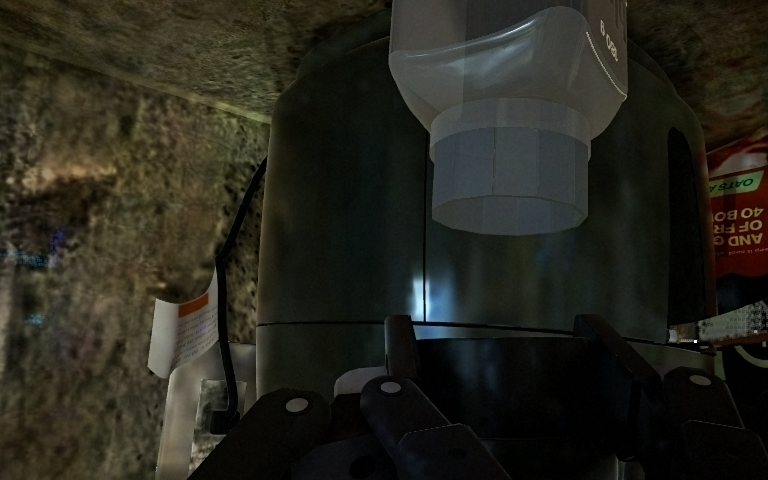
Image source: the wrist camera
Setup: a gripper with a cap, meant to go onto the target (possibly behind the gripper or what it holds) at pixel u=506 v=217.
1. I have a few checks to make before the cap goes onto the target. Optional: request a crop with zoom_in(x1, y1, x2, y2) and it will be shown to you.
zoom_in(290, 50, 720, 480)
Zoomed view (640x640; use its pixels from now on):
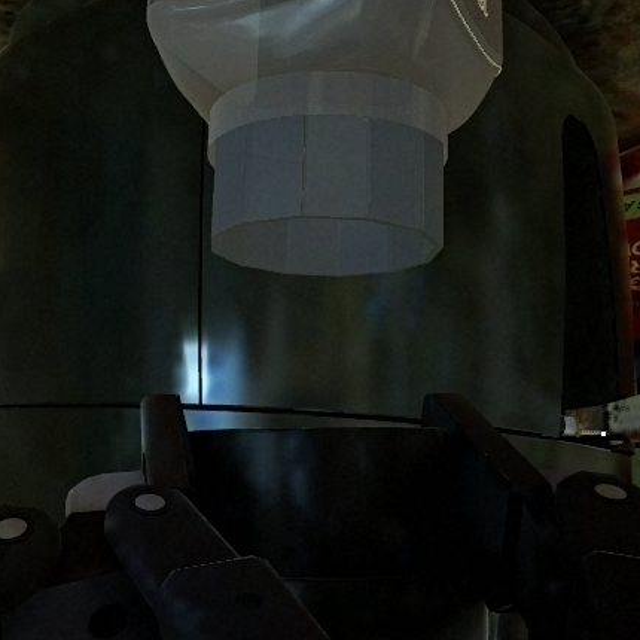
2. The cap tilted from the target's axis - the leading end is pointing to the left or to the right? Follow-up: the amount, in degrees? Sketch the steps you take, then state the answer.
Leading end at (309, 430)
30 mm back along its center line: (319, 609)
If it were straight, that would be at (303, 608)
The difference has a component of 15.4 px to the right
At about 6.03 px/mm, that's 15.4 / 6.03 = 2.6 mm
Its back end leans asin(2.6 / 30) = 5° that way, so its leading end points to the left
=> 5 degrees left
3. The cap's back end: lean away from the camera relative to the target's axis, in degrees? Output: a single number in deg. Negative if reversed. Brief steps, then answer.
Leading end at (309, 430)
30 mm back along its center line: (319, 609)
If it were straight, that would be at (303, 608)
The difference has a component of 0.5 px further from the camera
At about 0.73 px/mm, that's 0.5 / 0.73 = 0.7 mm
Its back end leans asin(0.7 / 30) = 1° that way, so its leading end points nearer to the camera
=> 1
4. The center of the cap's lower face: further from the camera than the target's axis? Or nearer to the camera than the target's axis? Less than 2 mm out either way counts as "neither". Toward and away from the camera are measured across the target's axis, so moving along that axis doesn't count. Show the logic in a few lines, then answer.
Leading end at (309, 430), target at (322, 249)
Gap along the axis ≈ 32.0 mm
Pushed straight on, it lands at (314, 255)
Its miss has a component of 6.0 px further from the camera
Scale that way ≈ 1.42 px/mm
Offset = 6.0 / 1.42 = 4.2 mm
=> further
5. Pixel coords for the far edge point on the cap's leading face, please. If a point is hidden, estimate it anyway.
(309, 435)
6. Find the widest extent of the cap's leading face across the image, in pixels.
269
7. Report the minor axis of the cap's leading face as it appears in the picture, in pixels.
12
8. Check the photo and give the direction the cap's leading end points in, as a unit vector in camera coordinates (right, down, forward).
[-0.02, -0.98, 0.21]
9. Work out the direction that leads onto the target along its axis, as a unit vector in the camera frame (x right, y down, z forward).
[0.07, -0.97, 0.22]
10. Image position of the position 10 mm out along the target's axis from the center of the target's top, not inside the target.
(320, 303)
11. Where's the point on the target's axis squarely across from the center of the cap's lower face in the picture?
(316, 429)
